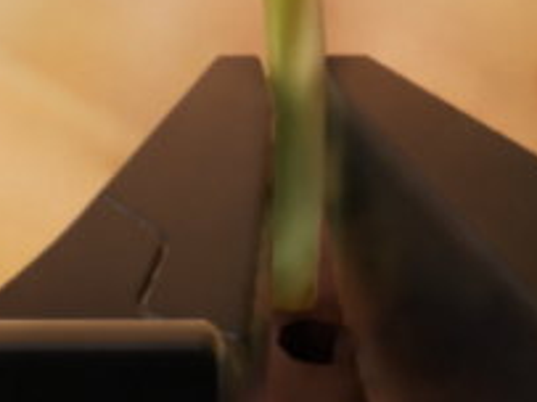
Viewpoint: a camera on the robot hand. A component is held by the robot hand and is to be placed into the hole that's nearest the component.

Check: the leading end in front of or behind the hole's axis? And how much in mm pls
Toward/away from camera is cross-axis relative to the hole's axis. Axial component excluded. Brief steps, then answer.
Leading end at (287, 300), hole at (315, 341)
Gap along the axis ≈ 1.7 mm
Pushed straight in, it lands at (286, 316)
Its miss has a component of 20.2 px away from the viewer
Scale that way ≈ 6.99 px/mm
Offset = 20.2 / 6.99 = 2.9 mm
Final answer: 2.9 mm behind
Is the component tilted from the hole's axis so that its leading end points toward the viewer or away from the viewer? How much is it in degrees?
11° toward
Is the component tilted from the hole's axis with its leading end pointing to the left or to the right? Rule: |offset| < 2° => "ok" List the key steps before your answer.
Leading end at (287, 300)
20 mm back along its center line: (287, 84)
If it were straight, that would be at (307, 102)
The difference has a component of 22.7 px to the left
At about 11.55 px/mm, that's 22.7 / 11.55 = 2.0 mm
Its tail end leans asin(2.0 / 20) = 6° that way, so its leading end points to the right
Final answer: right
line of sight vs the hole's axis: 53°
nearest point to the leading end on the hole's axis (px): (316, 325)
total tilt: 13°
